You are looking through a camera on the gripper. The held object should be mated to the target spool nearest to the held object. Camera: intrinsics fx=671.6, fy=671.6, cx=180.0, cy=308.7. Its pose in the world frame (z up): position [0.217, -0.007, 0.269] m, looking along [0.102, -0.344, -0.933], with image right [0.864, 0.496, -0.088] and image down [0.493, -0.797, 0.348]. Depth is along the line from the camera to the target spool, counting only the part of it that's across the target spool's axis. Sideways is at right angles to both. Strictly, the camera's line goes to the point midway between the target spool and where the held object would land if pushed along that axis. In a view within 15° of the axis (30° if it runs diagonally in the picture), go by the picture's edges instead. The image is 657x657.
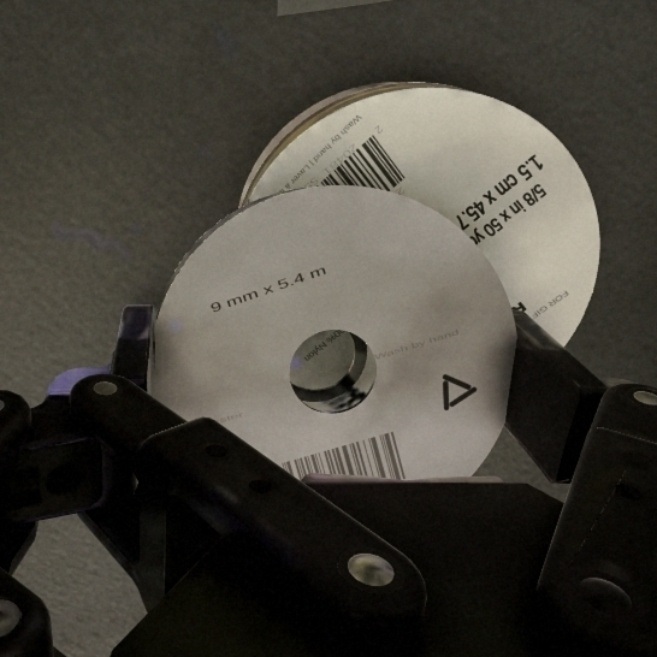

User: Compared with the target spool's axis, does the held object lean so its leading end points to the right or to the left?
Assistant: left
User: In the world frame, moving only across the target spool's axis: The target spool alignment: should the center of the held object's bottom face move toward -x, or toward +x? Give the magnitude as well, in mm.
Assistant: 17.3 mm +x
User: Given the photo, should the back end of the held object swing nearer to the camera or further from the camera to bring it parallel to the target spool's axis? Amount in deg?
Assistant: 6° further
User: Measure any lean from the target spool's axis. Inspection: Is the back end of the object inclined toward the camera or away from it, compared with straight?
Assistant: The back end is inclined 6° toward the camera.
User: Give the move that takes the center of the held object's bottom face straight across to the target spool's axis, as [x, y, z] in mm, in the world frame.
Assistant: [17.3, 24.9, 0.0]
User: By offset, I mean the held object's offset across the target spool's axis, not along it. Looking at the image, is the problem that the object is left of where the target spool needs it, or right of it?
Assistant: It's left of it.
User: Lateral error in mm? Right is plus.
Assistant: -30.3 mm
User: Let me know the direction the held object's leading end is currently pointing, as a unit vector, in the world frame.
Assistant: [0.01, -0.18, -0.98]
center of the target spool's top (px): [409, 275]
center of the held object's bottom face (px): [315, 352]
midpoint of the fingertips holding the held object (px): [314, 327]
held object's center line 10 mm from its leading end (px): [323, 363]
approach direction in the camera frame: [0.09, -0.35, 0.93]
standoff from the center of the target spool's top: 25.4 mm
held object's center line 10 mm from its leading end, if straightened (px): [319, 369]
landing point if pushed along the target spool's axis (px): [306, 316]
